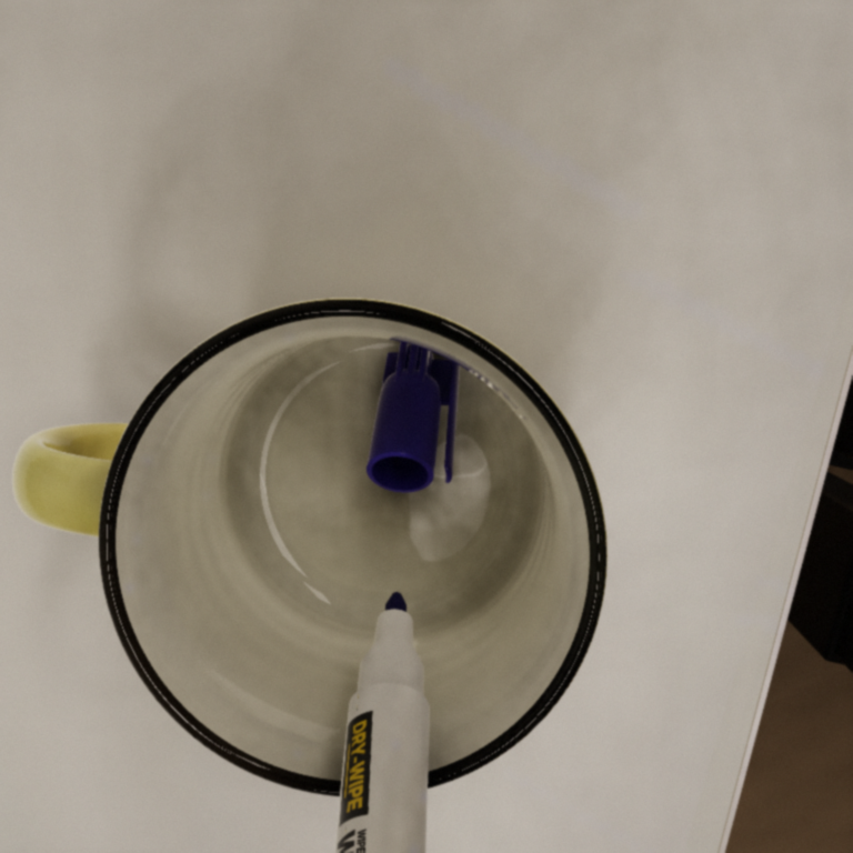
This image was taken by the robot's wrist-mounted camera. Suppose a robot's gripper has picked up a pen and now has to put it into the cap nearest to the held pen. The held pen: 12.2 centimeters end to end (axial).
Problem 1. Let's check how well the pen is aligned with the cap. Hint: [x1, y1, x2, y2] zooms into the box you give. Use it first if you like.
[240, 330, 620, 710]
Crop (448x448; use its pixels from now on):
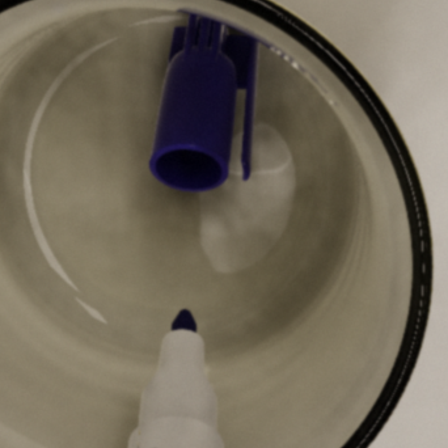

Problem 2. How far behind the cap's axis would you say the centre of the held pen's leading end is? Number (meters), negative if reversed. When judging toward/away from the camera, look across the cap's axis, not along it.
-0.0034

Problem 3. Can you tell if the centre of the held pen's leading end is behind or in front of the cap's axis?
In front

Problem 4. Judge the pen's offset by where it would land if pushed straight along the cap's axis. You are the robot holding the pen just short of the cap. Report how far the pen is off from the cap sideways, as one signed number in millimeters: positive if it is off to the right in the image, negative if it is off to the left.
+2.9 mm

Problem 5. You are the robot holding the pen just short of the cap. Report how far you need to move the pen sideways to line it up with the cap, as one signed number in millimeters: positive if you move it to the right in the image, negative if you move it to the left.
-2.9 mm

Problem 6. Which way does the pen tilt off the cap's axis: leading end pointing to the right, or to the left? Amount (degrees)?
2.7° left

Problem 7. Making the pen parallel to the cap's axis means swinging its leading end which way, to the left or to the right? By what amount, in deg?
2.7° right

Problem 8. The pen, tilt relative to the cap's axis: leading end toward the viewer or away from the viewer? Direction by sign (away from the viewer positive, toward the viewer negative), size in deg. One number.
13.8
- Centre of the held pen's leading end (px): [185, 310]
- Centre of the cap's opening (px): [188, 169]
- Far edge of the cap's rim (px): [186, 188]
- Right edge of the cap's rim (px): [222, 174]
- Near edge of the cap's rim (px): [191, 149]
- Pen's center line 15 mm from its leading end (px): [180, 378]
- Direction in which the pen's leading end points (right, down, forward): [0.02, -0.61, 0.79]
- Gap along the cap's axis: 0.0329 m
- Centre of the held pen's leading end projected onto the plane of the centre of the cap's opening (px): [204, 161]
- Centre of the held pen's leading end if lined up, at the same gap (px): [167, 317]
